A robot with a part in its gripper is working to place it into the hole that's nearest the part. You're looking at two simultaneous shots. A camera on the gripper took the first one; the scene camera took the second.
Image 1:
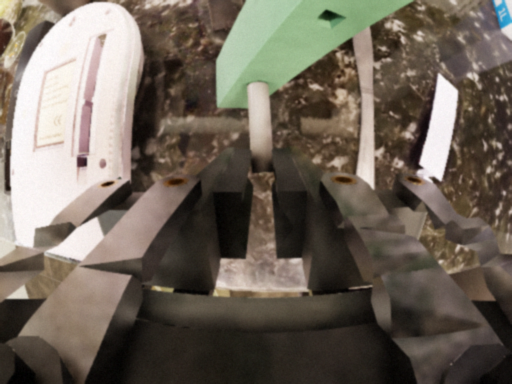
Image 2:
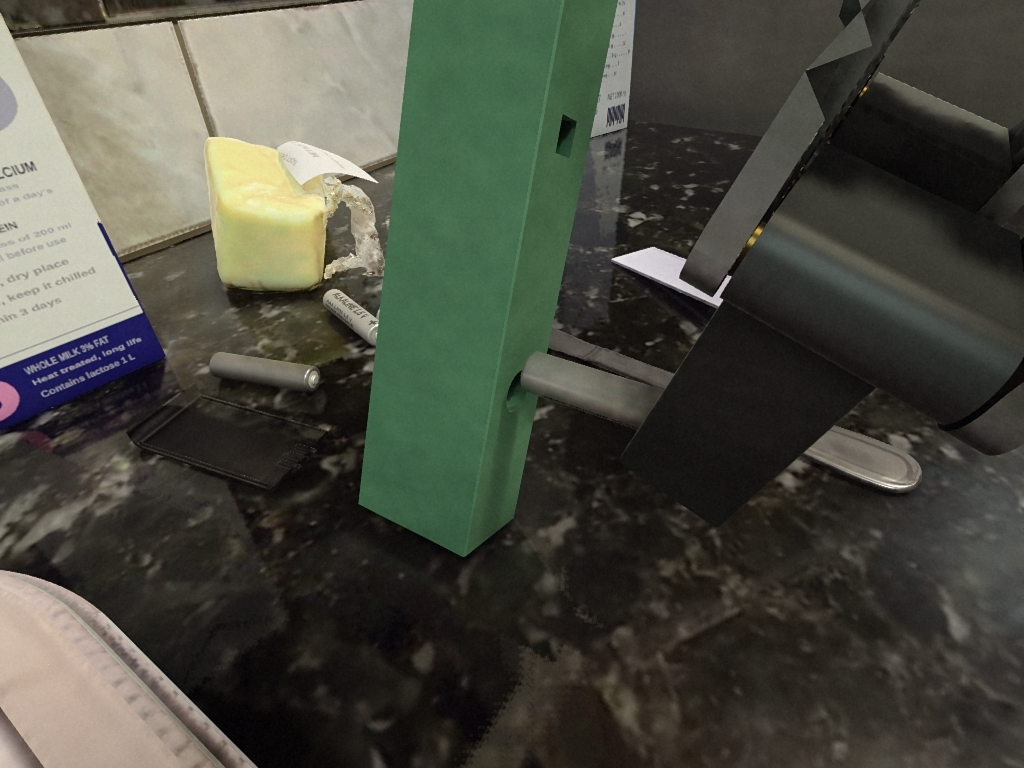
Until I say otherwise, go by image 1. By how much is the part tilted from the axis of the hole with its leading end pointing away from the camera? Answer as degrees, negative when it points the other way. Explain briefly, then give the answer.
If it were straight, the part would be seen about 67° from end-on
It's seen about 67° from end-on
Its back end leans 67 - 67 = 0°
Final answer: 0
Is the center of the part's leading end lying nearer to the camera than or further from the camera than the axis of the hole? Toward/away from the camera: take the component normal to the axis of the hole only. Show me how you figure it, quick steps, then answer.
Image 1: leading end at (257, 84), hole at (257, 84)
Image 2: leading end at (529, 370), hole at (517, 391)
Let g be the gap along the axis, d the offset away from image 1's camera, and s the offset to the right in image 1
s ≈ 0.2 mm
In image 1 it looks 0.1 mm out along the axis: 0.92 g + 0.38 d = 0.1
In image 2 it looks -5.7 mm across the axis (down is positive): 0.74 d - 0.67 s = -5.7
Solving: g = 3.2 mm, d = -7.5 mm
Final answer: Nearer
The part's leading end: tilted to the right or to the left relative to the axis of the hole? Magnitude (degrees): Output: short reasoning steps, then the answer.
Leading end at (257, 84)
30 mm back along its center line: (261, 144)
If it were straight, that would be at (261, 144)
The difference has a component of 0.2 px to the left
At about 2.14 px/mm, that's 0.2 / 2.14 = 0.1 mm
Its back end leans asin(0.1 / 30) = 0° that way
Final answer: 0 deg
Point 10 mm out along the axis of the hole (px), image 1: (258, 102)
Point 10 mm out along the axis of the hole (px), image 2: (552, 403)
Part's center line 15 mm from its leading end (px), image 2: (585, 388)
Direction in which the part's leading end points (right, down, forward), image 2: [-0.86, -0.29, 0.42]
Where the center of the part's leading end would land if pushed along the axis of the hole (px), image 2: (517, 366)
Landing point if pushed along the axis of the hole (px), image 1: (257, 79)
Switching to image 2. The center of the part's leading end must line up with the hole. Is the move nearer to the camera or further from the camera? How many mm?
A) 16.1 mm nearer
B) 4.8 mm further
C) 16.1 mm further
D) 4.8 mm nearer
B
